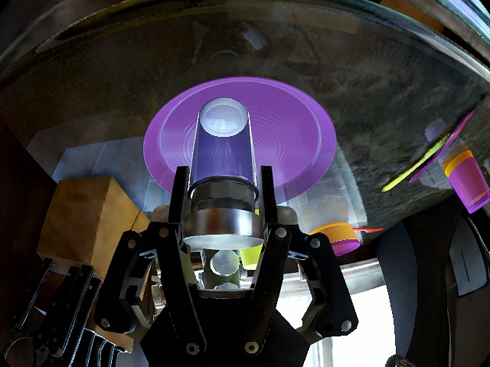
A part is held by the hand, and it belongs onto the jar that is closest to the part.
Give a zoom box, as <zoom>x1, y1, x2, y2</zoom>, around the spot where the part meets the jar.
<zoom>160, 170, 270, 280</zoom>
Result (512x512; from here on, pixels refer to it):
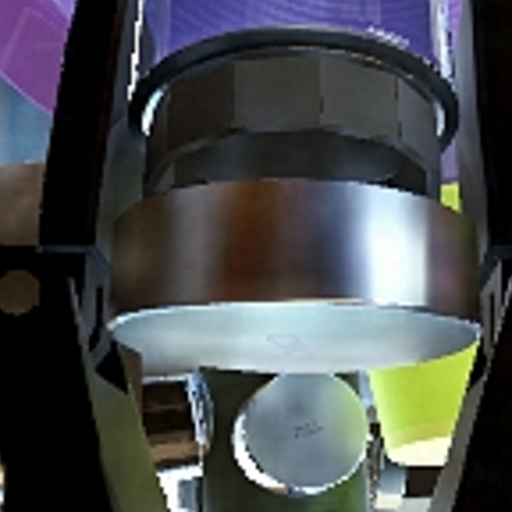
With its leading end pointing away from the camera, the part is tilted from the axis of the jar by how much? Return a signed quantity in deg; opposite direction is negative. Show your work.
If it were straight, the part would be seen about 66° from end-on
It's seen about 73° from end-on
Its tail end leans 73 - 66 = 7° away from the camera, so its leading end points towards the camera
Answer: -7
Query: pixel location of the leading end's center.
(295, 242)
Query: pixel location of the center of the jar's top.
(294, 199)
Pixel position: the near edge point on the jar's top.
(293, 121)
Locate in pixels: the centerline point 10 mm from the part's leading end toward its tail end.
(294, 323)
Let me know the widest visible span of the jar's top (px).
298 px
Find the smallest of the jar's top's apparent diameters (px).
135 px
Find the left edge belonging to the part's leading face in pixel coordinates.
(116, 237)
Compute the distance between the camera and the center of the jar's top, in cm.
11.9 cm
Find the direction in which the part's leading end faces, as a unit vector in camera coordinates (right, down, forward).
[-0.03, -0.89, 0.46]
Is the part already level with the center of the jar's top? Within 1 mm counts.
No
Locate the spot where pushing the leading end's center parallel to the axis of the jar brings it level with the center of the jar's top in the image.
(294, 193)
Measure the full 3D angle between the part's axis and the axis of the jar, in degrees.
7 degrees
